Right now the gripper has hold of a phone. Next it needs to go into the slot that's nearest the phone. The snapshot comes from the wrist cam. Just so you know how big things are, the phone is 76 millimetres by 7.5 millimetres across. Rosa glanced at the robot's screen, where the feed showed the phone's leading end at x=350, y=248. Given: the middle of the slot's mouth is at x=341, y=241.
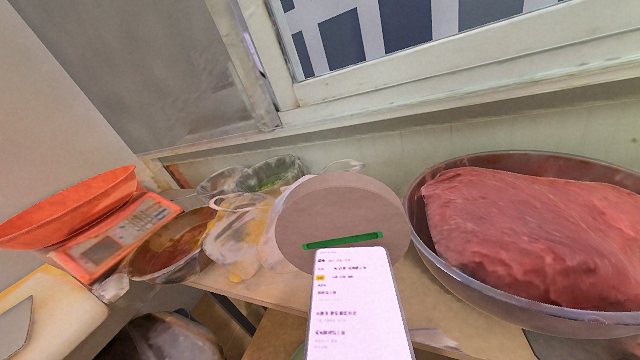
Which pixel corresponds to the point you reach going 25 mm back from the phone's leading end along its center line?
x=351, y=268

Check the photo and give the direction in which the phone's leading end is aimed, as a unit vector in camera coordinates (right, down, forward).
[0.06, -0.52, 0.85]

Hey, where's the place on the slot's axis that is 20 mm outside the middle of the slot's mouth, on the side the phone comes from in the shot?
x=341, y=256

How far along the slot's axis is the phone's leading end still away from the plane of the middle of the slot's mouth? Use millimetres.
2.5 mm

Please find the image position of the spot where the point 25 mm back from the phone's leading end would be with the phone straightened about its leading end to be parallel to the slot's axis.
x=351, y=268

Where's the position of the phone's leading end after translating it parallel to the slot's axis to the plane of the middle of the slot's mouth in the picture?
x=350, y=246

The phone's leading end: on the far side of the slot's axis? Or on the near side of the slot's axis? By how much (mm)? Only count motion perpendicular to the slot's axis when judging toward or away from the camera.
8.2 mm to the far side

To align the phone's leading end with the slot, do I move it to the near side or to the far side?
near side

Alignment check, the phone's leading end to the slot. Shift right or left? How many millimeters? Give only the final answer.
9.4 mm left

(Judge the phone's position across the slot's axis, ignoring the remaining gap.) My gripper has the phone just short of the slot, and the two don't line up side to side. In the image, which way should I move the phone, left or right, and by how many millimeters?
Left, 9.4 mm

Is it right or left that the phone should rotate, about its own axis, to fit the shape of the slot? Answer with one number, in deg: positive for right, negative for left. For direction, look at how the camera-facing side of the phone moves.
-10

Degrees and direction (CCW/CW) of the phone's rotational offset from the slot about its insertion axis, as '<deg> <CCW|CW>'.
10 CW
